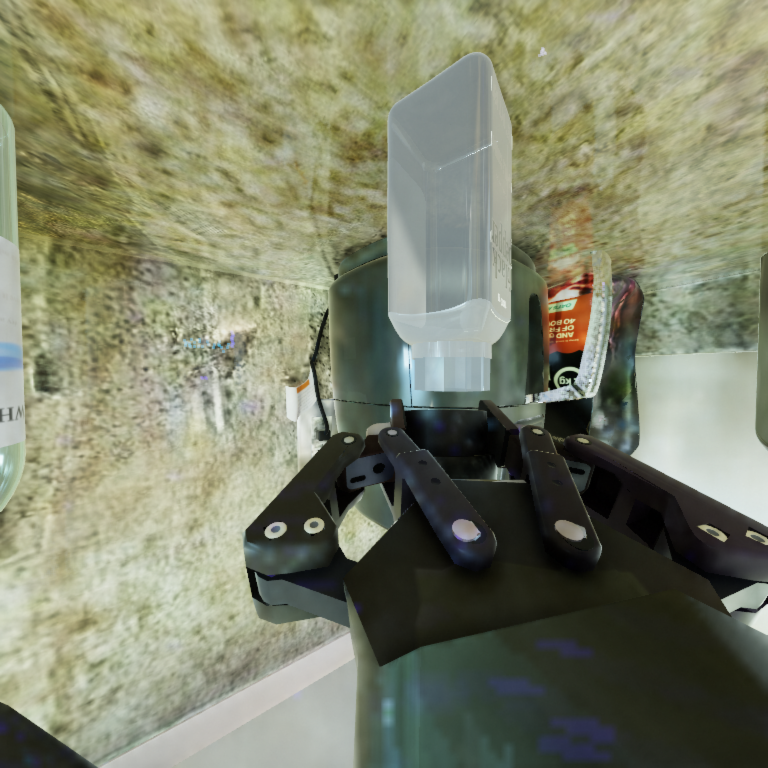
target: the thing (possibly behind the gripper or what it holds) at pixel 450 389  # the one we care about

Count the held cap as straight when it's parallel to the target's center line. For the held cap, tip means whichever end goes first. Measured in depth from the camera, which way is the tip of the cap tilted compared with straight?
Away from the camera
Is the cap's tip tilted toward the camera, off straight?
No.
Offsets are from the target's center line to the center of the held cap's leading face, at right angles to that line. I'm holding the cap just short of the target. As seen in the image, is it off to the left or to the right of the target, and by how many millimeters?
To the left, 4.1 mm
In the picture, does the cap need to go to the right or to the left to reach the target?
It needs to go to the right.
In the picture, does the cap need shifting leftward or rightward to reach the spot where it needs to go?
It needs shifting rightward.
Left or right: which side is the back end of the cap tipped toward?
Right
